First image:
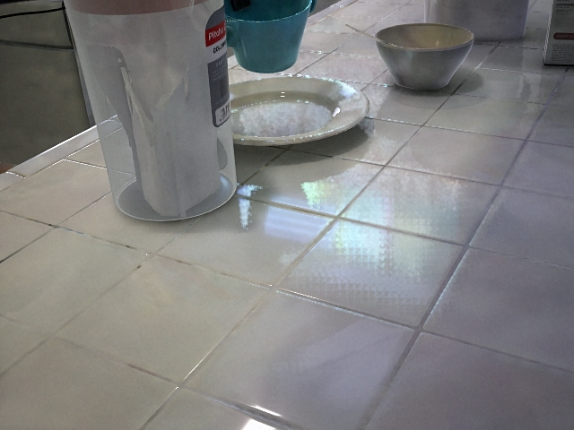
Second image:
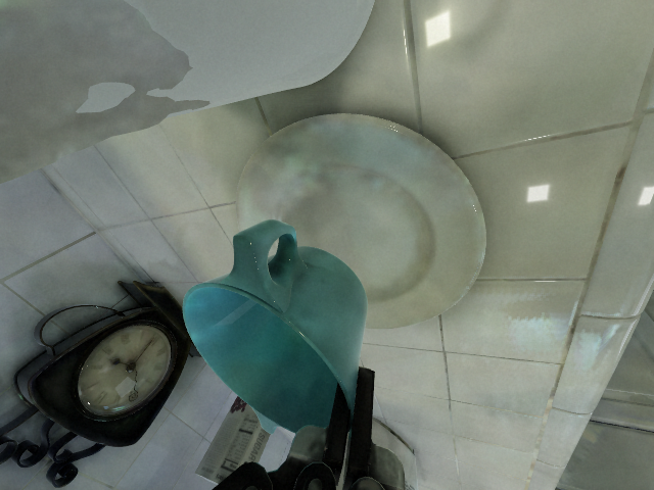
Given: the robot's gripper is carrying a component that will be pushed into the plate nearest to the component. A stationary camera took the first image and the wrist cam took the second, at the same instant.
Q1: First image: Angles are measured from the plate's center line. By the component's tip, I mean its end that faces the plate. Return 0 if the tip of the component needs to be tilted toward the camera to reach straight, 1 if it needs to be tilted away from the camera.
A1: 0

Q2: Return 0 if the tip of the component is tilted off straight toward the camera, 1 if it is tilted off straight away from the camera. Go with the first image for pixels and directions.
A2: 1

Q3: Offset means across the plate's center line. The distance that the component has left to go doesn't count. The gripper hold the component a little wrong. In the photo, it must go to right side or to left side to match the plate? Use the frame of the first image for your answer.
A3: Right side

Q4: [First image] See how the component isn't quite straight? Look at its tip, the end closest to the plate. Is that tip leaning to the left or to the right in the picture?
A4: Left

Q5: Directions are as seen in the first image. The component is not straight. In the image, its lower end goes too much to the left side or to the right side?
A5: left

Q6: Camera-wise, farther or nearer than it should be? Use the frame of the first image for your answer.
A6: Nearer

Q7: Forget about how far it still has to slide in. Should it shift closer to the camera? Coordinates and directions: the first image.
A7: No

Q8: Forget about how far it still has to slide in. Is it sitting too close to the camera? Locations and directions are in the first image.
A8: Yes
